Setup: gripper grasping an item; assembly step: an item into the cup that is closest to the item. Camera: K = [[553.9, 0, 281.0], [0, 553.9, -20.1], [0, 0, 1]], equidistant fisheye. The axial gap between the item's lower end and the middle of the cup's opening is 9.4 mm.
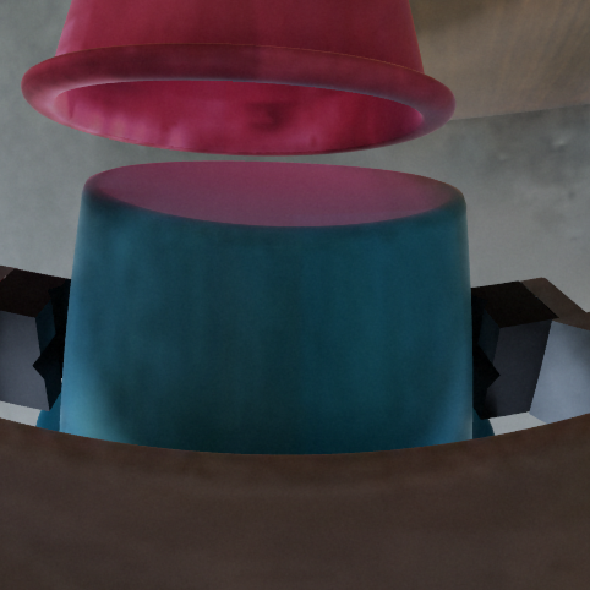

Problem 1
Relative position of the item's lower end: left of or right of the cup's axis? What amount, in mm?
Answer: right, 6.2 mm
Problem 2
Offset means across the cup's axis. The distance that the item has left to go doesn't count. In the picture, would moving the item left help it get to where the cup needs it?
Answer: Yes
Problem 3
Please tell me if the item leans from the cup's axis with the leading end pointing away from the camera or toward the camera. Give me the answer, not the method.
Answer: toward
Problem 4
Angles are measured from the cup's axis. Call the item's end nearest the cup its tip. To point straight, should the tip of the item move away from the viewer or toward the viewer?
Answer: away
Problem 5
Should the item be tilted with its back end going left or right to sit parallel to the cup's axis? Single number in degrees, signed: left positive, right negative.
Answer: 0
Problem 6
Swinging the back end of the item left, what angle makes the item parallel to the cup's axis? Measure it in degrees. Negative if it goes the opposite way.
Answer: 0
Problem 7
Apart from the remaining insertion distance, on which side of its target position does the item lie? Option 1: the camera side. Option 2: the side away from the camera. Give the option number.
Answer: 1
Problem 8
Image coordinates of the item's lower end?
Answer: (274, 184)
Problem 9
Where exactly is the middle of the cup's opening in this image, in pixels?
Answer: (236, 129)
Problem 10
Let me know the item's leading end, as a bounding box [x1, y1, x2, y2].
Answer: [82, 159, 465, 230]
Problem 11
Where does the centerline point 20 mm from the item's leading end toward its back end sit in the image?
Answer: (270, 305)
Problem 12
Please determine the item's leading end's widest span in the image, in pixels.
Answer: 383 px
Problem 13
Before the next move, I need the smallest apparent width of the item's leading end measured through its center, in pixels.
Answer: 70 px
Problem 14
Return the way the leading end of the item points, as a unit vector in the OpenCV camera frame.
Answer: [0.03, -0.98, 0.20]
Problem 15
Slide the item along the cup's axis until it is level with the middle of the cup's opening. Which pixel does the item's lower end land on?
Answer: (275, 123)
